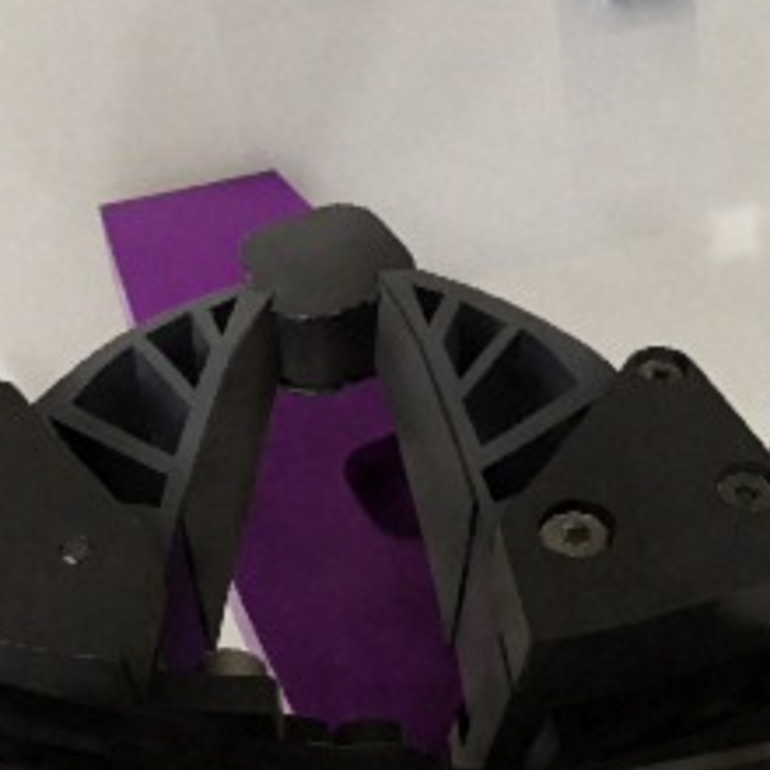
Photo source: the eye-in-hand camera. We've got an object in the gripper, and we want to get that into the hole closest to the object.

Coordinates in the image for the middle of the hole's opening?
(422, 476)
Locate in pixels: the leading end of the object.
(328, 338)
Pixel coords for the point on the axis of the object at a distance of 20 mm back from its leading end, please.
(325, 259)
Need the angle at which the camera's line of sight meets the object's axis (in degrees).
43°
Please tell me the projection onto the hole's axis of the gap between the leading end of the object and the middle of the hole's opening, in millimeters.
26.5 mm
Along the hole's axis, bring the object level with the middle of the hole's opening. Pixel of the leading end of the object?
(332, 433)
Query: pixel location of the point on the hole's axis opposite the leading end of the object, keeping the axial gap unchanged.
(429, 379)
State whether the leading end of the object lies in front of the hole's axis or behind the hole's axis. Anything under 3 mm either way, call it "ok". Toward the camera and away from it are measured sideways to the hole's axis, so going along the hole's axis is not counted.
Behind
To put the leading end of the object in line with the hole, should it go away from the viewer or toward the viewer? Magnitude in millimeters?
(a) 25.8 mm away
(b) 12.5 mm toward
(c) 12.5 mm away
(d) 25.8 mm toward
b
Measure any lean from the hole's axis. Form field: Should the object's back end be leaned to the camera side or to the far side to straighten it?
The back end should be leaned 9° to the far side.
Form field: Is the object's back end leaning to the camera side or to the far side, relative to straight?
The back end leans 9° to the camera side.
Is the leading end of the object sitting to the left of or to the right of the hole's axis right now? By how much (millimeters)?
Left, 18.4 mm
